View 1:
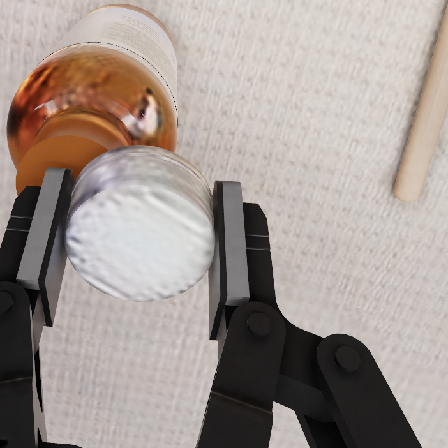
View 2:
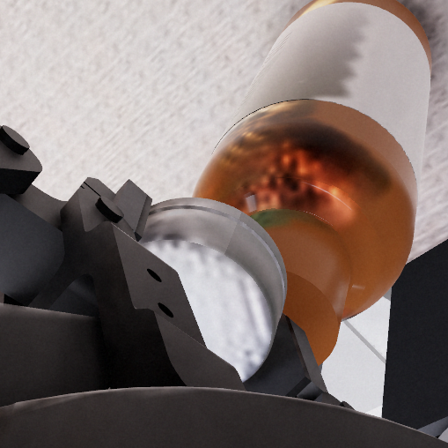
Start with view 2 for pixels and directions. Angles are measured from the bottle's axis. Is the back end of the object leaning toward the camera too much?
Yes
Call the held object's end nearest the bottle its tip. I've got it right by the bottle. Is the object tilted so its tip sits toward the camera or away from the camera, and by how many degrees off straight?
Tip away from the camera, 7°
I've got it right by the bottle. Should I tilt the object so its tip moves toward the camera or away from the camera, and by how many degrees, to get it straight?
Tip toward the camera, 7°
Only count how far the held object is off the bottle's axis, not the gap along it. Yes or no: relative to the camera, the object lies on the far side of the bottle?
No
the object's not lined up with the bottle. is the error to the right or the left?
to the left
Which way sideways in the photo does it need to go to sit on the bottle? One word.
right
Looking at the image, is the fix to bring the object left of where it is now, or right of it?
The fix is to bring it right.
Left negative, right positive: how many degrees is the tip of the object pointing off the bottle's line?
-2°
